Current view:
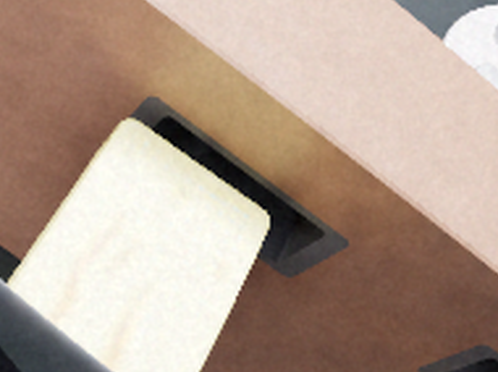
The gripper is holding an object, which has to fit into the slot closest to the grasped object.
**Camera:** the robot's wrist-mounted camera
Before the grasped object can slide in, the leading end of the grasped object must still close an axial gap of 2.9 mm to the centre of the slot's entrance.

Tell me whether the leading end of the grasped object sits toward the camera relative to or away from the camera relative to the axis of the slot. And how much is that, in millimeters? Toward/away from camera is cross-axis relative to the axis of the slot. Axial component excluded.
Toward, 3.0 mm
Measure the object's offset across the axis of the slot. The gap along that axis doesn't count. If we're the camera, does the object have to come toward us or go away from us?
away from us
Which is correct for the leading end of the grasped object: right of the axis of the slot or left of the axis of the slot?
Left
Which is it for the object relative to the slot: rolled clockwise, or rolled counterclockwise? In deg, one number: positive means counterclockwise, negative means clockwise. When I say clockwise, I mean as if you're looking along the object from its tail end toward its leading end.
2.7
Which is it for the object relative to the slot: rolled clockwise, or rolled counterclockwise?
Counterclockwise
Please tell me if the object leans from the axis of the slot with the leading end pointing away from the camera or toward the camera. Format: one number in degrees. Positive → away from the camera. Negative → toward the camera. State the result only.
0.2
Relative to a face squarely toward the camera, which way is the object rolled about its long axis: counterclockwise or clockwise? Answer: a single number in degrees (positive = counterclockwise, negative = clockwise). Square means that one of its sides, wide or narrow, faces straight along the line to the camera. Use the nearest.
-9.7
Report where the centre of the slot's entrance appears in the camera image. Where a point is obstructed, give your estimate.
(225, 193)
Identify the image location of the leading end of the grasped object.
(188, 178)
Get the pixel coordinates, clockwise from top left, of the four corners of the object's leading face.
(128, 111), (275, 215), (243, 240), (104, 142)
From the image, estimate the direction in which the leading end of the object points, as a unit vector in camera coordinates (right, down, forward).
[0.47, -0.61, 0.64]
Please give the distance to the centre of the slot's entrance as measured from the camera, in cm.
12.4 cm
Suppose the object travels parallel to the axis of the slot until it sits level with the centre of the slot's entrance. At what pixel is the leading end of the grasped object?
(196, 164)
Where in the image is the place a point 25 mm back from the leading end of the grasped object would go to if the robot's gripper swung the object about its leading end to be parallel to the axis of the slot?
(108, 318)
